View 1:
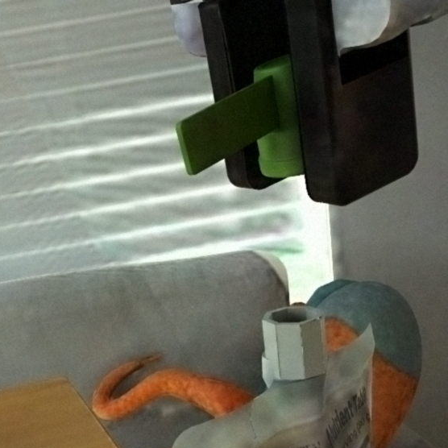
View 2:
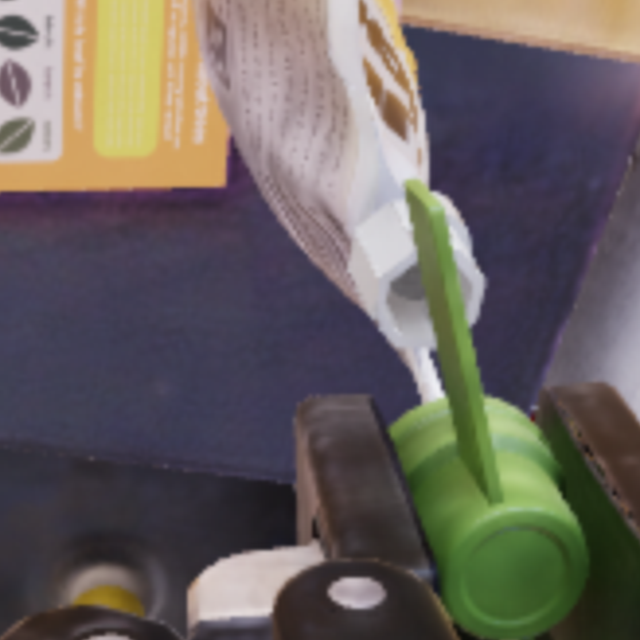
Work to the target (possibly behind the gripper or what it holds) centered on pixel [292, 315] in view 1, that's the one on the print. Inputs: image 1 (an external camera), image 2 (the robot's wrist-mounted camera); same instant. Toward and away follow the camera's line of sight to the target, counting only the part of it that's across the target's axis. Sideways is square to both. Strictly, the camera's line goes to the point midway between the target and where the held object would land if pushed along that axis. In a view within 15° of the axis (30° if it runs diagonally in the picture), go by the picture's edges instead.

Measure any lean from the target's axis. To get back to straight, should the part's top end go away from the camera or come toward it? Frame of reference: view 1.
Away
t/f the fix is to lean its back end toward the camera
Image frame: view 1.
false
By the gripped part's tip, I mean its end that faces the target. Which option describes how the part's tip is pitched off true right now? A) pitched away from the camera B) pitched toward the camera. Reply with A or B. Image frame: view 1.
A
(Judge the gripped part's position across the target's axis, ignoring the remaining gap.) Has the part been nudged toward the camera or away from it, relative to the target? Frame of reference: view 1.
Toward it
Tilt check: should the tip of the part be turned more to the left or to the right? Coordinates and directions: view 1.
left
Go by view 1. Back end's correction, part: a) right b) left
a
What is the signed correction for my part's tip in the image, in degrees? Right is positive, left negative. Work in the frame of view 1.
-7.3°
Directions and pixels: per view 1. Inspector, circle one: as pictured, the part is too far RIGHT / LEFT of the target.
Right
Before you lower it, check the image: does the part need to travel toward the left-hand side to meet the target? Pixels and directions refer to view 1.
Yes
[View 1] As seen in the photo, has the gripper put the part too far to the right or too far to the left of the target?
It has put it too far to the right.
